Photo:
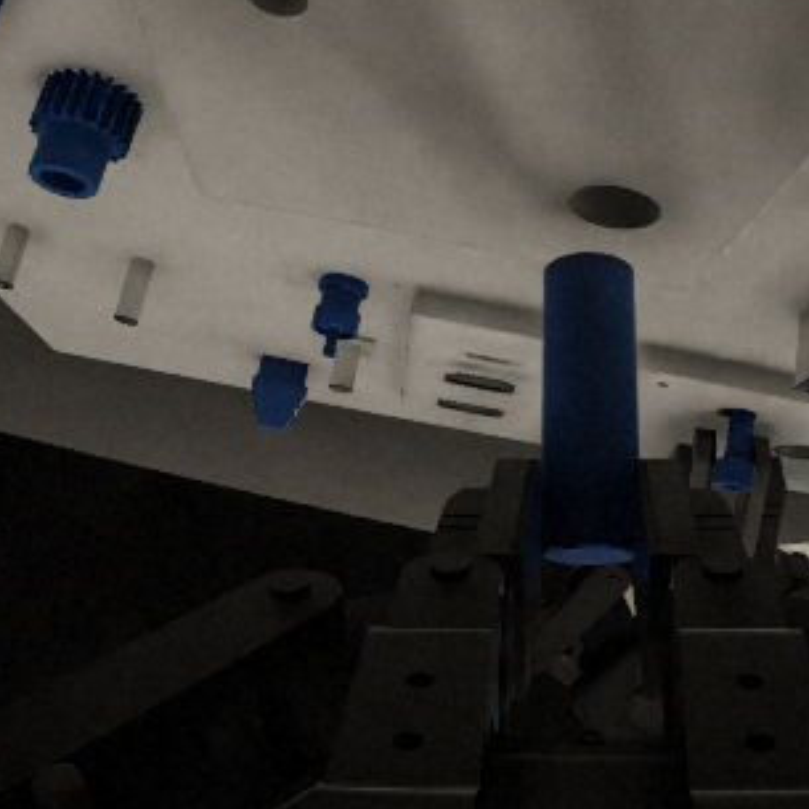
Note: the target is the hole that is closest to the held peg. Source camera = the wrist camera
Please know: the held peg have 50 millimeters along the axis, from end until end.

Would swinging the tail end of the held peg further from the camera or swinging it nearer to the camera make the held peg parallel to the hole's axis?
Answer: Further
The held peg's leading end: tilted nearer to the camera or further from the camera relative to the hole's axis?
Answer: Further
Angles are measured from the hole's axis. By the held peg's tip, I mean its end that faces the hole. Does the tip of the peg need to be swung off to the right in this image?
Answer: Yes.
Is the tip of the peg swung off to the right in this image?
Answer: No.
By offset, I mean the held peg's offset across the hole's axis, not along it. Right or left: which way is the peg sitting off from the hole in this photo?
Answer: left
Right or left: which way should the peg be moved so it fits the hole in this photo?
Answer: right
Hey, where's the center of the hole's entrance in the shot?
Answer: (614, 208)
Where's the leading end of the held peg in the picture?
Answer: (588, 271)
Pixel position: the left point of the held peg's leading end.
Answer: (542, 270)
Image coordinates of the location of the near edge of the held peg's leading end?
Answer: (590, 250)
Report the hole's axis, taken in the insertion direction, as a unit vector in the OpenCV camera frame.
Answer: [0.14, -0.96, 0.25]
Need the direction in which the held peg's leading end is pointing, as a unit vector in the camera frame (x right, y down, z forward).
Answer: [0.00, -0.95, 0.31]
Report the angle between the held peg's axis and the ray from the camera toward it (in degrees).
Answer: 64
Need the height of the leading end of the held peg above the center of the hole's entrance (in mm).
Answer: 12.8
